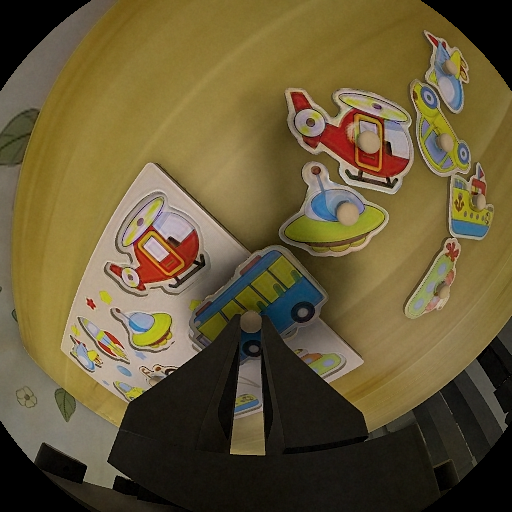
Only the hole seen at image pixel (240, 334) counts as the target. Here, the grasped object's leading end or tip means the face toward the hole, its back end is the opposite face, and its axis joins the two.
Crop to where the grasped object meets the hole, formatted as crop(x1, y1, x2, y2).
crop(110, 70, 420, 380)
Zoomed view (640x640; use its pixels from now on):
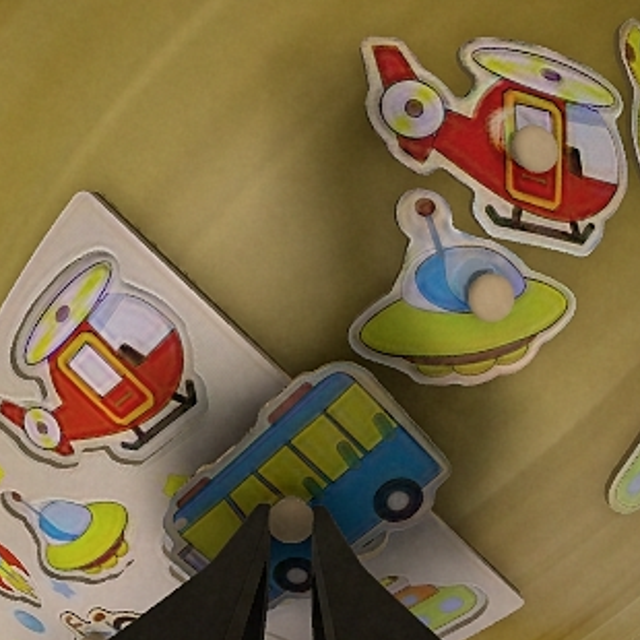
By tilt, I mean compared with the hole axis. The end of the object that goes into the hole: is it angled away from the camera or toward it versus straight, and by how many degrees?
Away from the camera, 8.7°
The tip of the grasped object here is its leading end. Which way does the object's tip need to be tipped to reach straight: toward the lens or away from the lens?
Toward the lens, by 8.7°.
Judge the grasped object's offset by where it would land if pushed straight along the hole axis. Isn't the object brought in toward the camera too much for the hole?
Yes
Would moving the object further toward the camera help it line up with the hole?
No
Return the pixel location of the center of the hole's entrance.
(268, 546)
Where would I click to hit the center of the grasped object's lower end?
(294, 506)
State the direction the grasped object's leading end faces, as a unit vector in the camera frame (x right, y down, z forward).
[0.02, -0.23, 0.97]
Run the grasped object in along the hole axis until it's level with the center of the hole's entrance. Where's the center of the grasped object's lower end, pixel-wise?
(296, 485)
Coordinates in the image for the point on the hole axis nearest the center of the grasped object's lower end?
(265, 568)
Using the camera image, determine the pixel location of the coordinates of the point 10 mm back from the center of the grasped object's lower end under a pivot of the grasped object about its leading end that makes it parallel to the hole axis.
(292, 530)
